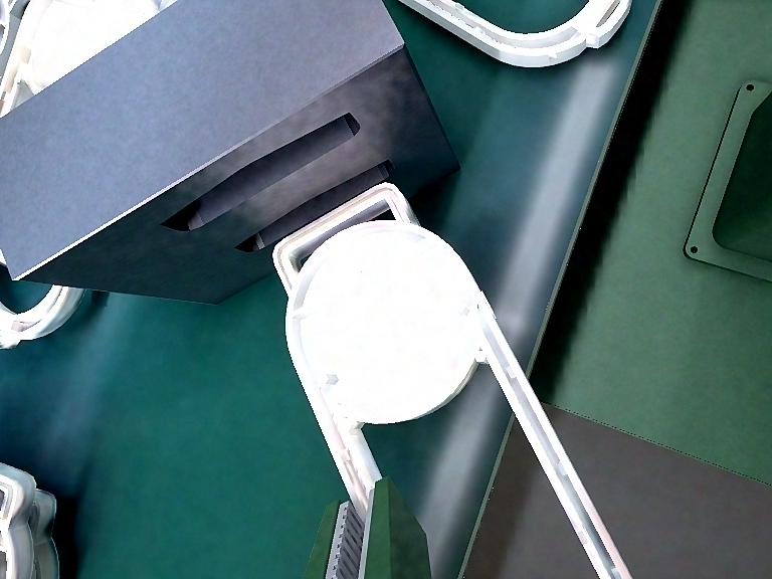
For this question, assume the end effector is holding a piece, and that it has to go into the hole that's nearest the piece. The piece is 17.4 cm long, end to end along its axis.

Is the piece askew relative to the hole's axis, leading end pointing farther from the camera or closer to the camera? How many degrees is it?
farther, 5 degrees

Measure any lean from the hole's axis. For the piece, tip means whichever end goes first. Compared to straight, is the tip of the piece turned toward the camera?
No

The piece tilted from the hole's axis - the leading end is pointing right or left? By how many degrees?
right, 1 degree

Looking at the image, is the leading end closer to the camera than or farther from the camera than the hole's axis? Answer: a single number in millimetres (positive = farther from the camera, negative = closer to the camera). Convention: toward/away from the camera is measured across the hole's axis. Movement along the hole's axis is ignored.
-0.5

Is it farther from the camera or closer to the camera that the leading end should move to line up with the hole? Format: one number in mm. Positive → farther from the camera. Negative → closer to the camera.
+0.5

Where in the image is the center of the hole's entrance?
[314, 208]

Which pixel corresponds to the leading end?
[334, 217]

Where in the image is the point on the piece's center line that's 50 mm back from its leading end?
[397, 349]

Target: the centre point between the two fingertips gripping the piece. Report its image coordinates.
[375, 528]

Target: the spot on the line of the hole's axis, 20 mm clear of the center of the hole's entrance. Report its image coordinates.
[339, 259]

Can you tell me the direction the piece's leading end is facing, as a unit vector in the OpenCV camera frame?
[-0.42, -0.87, 0.27]

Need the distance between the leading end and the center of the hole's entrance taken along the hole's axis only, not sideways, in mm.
6.0 mm

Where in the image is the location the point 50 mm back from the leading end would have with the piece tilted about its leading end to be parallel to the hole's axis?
[399, 350]

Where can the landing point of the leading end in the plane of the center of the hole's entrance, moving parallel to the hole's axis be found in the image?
[326, 201]
